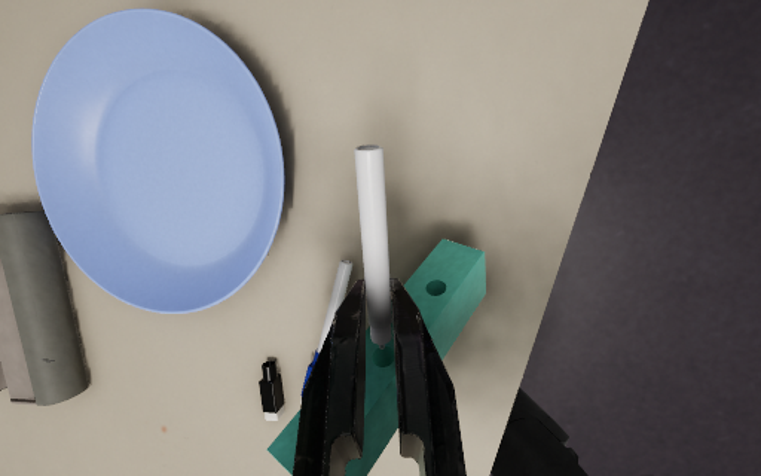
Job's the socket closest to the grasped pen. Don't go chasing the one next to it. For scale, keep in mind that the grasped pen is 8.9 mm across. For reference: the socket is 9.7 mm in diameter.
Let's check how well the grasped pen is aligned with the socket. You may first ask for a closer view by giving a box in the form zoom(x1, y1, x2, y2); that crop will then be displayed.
zoom(300, 260, 450, 410)
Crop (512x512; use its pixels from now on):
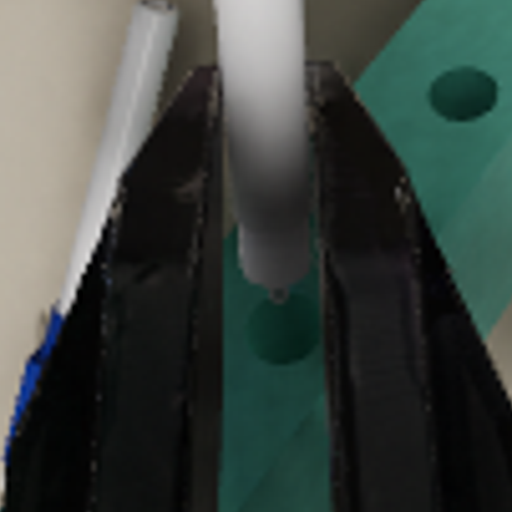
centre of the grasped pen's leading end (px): [279, 301]
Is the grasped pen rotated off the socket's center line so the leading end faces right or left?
left
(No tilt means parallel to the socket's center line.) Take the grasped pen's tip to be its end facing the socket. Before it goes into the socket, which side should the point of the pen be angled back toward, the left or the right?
It should be angled back toward the right.
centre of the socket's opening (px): [284, 327]
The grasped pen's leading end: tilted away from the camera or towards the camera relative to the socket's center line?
towards
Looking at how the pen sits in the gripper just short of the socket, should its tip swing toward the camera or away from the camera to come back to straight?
Its tip should swing 11° away from the camera.
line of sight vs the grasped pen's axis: 47°
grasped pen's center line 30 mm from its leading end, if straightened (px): [218, 134]
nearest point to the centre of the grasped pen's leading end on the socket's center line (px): [269, 286]
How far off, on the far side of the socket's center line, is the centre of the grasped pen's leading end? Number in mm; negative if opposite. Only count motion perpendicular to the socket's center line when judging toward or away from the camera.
-2.4
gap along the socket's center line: 9.0 mm
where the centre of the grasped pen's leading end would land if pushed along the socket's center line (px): [294, 342]
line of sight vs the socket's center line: 33°
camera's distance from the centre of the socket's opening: 15.8 cm
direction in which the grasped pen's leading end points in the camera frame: [0.05, 0.89, 0.45]
